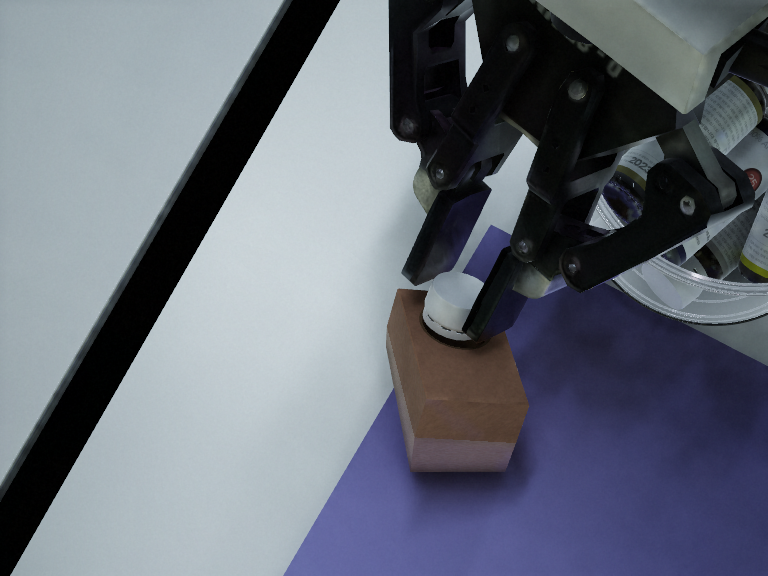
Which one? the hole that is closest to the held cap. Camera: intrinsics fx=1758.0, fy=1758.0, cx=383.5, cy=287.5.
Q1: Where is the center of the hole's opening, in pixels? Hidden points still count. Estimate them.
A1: [455, 325]
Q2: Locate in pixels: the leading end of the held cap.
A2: [451, 321]
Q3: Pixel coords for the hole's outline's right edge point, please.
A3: [488, 335]
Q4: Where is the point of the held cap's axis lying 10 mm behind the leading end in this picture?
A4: [460, 298]
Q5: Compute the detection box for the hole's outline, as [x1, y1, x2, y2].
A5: [422, 303, 489, 347]
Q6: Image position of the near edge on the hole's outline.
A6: [449, 345]
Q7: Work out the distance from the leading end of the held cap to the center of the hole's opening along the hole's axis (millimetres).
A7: 1.2 mm
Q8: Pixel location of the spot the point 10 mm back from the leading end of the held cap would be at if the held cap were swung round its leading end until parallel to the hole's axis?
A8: [459, 298]
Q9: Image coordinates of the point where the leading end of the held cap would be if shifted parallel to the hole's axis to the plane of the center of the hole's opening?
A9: [451, 324]
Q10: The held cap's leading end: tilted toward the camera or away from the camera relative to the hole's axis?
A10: Toward
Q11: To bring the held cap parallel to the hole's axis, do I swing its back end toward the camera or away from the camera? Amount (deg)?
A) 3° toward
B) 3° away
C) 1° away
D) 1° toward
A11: A
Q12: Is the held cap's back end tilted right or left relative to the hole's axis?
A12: Right
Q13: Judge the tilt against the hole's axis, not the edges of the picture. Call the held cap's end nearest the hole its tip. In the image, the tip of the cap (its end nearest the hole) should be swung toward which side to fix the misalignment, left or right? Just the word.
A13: right
